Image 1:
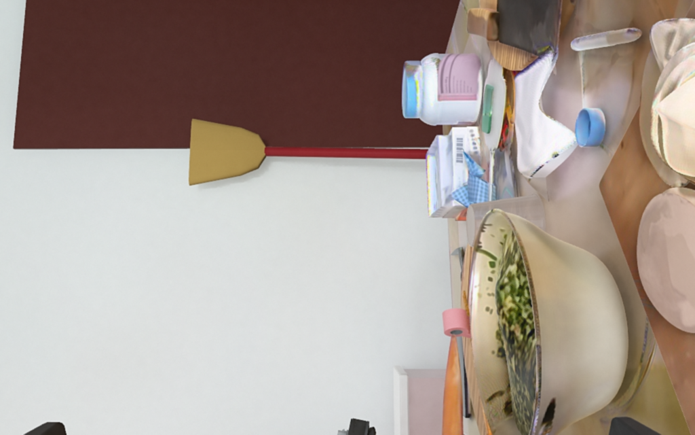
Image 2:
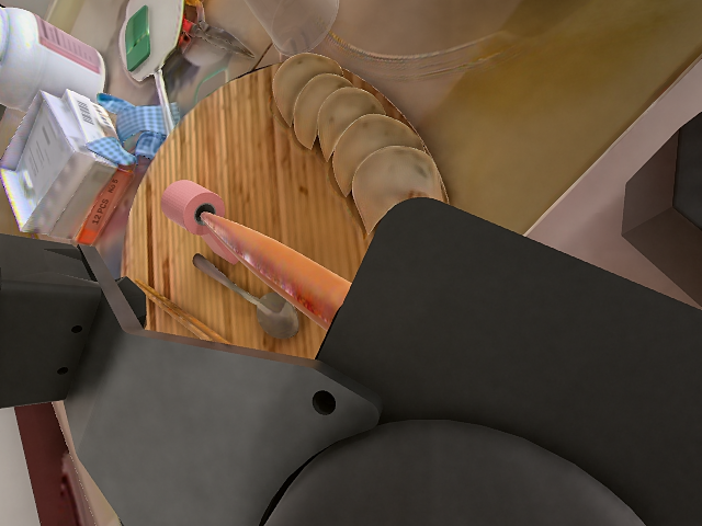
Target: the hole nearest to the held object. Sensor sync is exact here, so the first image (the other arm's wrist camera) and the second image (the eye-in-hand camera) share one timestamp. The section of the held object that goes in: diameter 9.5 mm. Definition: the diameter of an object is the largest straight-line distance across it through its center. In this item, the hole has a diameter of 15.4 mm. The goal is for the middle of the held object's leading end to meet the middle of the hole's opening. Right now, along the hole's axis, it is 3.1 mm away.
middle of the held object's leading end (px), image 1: [453, 334]
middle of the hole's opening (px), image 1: [456, 332]
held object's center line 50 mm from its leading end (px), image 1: [453, 370]
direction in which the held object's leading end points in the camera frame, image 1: [0.11, -0.84, 0.53]
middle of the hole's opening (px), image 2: [205, 214]
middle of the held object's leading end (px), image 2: [203, 215]
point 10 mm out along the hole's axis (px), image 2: [213, 219]
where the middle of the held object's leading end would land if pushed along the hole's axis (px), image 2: [200, 213]
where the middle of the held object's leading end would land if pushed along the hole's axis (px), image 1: [453, 332]
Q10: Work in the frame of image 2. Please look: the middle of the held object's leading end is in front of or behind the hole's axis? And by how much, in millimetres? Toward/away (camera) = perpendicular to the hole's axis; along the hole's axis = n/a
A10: in front, 3.7 mm
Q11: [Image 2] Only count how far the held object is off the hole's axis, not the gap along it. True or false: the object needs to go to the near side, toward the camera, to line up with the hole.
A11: False
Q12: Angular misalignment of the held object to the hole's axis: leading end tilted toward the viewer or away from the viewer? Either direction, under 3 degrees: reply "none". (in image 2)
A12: away
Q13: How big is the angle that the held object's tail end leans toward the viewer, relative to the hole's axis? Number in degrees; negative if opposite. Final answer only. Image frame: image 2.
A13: +6
